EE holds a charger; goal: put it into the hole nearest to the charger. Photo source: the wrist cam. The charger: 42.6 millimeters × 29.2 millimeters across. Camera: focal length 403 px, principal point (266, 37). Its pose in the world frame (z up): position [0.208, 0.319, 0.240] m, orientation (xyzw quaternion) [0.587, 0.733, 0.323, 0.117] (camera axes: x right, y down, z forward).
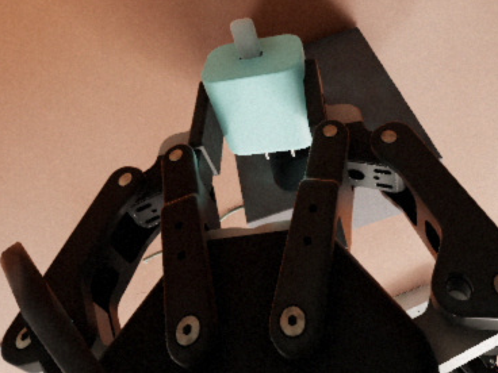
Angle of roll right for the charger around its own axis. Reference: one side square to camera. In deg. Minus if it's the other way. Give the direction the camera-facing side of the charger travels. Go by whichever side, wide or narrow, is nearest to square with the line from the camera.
-16
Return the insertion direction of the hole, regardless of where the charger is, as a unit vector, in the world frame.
[0.86, 0.51, 0.00]
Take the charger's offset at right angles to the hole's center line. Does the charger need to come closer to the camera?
No.
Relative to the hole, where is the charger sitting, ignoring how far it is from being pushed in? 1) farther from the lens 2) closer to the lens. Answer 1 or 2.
2
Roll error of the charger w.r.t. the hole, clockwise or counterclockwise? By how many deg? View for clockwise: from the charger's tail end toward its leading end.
clockwise, 15°
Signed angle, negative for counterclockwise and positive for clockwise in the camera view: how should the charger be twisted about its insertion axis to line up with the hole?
-15°
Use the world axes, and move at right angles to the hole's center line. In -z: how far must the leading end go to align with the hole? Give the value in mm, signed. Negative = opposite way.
5
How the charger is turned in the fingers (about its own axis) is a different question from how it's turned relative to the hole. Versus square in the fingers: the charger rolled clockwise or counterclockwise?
clockwise
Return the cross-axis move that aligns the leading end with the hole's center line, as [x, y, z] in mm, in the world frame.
[-7.8, 13.0, -5.3]
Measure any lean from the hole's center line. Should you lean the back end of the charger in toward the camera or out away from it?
toward
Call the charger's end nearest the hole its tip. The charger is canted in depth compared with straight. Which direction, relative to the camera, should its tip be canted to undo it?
Away from the camera
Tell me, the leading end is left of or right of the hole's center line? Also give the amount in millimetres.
left, 15 mm
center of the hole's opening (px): (313, 153)
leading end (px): (281, 153)
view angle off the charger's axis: 46°
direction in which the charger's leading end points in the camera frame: [0.24, 0.85, 0.47]
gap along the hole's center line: 17 mm
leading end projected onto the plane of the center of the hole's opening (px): (288, 171)
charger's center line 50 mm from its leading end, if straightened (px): (254, 87)
